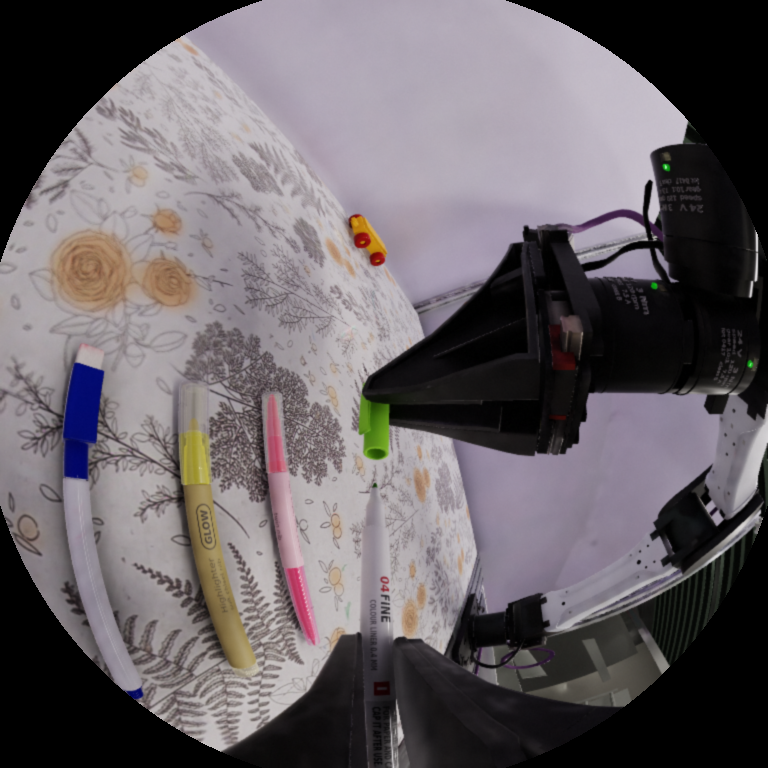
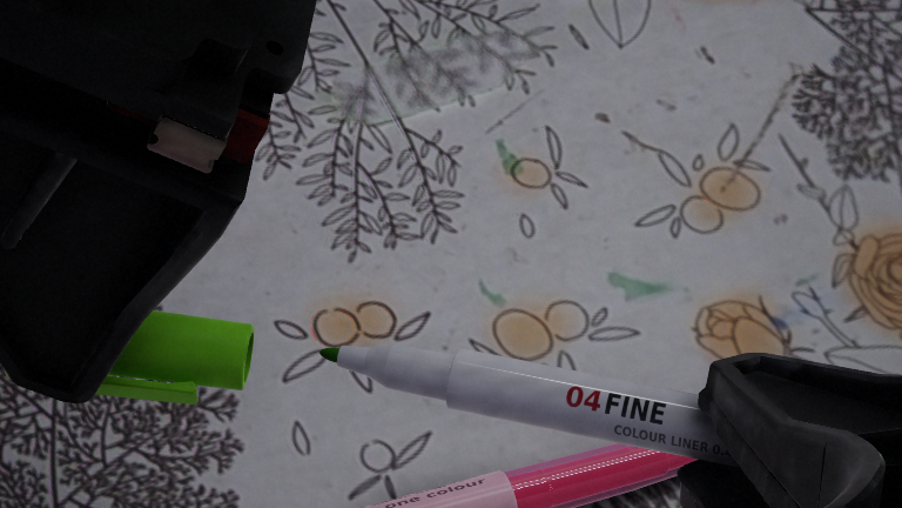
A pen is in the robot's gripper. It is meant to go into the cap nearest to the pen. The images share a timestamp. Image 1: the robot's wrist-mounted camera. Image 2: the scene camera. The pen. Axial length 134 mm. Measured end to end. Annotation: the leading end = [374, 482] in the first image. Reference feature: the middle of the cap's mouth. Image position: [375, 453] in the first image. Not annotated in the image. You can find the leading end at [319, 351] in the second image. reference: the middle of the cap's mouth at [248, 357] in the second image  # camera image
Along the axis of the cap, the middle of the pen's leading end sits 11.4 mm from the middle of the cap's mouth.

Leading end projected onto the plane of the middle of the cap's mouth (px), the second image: [252, 343]
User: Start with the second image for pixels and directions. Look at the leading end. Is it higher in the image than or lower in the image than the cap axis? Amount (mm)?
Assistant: Higher, 2.5 mm
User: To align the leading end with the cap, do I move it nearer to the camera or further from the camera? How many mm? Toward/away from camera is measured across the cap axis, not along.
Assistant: Nearer, 5.4 mm
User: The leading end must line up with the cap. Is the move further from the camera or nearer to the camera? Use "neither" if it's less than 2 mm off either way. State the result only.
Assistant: Nearer
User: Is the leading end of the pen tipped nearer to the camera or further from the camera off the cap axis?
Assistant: Further
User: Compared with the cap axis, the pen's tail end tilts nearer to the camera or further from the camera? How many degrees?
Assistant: Nearer, 12°
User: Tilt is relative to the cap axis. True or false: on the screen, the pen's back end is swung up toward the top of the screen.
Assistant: False
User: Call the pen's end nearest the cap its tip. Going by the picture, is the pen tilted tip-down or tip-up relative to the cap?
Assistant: tip-up
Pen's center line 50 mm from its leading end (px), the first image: [375, 597]
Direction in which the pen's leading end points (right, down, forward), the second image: [-0.96, -0.18, 0.22]
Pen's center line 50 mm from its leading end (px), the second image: [609, 409]
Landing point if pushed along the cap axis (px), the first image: [375, 460]
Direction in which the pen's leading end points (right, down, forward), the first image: [-0.02, -0.54, 0.84]
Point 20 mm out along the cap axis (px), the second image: [367, 373]
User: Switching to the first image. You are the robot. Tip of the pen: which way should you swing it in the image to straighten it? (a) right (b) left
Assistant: a
